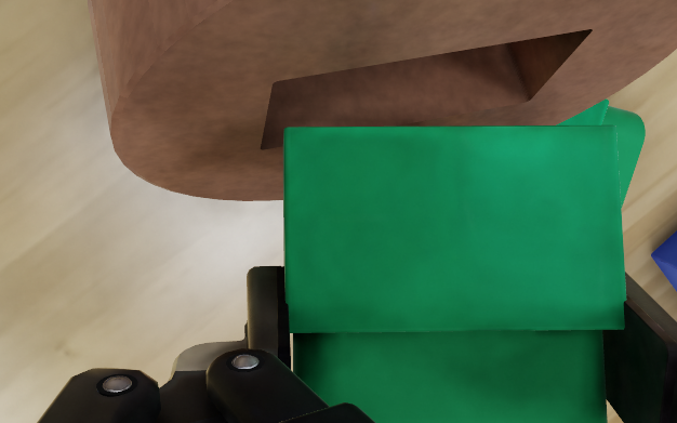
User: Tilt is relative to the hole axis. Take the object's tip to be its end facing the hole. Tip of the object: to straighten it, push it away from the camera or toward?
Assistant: Away
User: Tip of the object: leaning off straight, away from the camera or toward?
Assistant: Toward
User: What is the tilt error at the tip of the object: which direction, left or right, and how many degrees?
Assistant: Right, 15°
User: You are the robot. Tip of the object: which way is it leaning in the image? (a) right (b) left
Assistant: a
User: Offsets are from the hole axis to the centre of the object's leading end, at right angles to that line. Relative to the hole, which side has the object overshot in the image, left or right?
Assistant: Right
